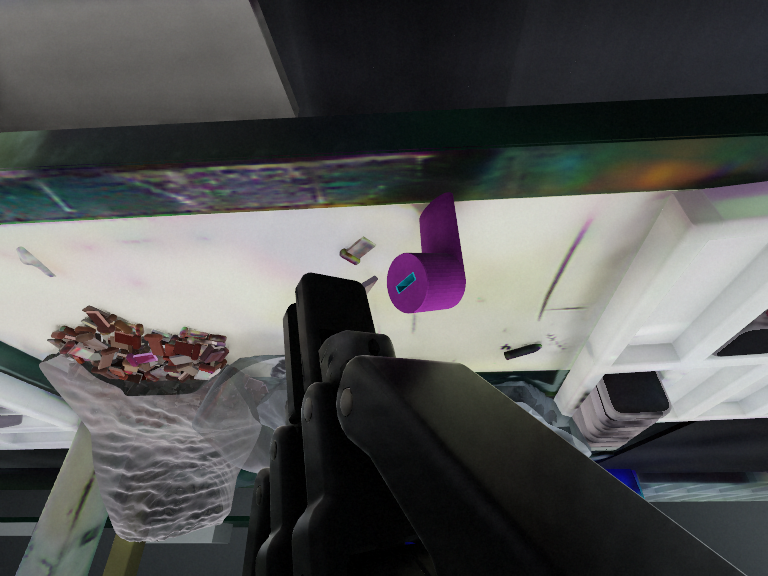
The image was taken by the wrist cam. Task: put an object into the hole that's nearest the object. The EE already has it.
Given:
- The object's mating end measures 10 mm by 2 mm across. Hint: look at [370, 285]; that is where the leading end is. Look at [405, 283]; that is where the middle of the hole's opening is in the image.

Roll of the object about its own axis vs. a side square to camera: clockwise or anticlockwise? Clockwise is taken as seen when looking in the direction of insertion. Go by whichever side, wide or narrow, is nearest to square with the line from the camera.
Anticlockwise
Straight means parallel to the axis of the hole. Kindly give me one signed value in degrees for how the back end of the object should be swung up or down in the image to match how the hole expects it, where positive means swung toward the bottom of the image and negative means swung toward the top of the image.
-19°
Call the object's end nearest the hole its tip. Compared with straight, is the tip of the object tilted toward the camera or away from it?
The tip is tilted 15° away from the camera.
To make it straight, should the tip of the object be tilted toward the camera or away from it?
The tip should be tilted 15° toward the camera.
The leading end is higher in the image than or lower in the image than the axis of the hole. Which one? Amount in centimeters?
Lower, 0.02 cm
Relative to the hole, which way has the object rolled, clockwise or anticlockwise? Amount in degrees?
Anticlockwise, 10°
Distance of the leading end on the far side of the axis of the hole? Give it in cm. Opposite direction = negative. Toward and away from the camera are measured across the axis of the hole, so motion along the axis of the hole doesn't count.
-0.19
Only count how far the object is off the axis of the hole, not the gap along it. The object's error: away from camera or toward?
Toward the camera.
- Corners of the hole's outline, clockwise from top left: [396, 286], [412, 273], [415, 279], [399, 293]
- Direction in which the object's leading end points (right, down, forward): [0.55, -0.36, 0.75]
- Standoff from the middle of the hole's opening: 1.94 cm
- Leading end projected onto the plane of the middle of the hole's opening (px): [408, 283]
